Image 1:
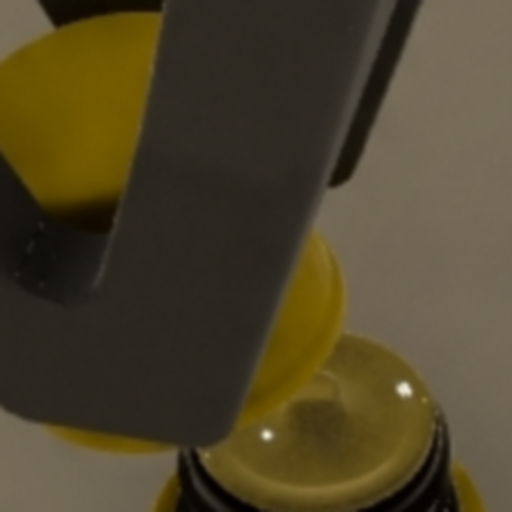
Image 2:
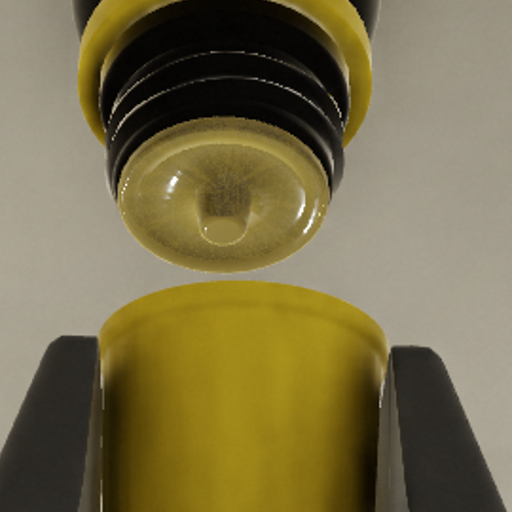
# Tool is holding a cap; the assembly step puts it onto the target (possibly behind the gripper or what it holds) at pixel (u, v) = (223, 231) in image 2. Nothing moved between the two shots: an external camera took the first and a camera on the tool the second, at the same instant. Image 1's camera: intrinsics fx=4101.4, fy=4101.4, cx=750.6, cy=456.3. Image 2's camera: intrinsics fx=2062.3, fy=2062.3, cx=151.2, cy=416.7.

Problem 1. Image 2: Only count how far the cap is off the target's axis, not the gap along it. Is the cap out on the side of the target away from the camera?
Yes
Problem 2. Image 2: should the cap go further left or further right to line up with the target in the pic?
further left
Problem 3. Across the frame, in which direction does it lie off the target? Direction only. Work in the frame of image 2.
right
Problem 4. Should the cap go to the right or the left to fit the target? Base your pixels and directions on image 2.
It should go to the left.
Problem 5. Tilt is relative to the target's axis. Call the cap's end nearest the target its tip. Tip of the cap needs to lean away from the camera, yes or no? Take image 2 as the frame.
Yes
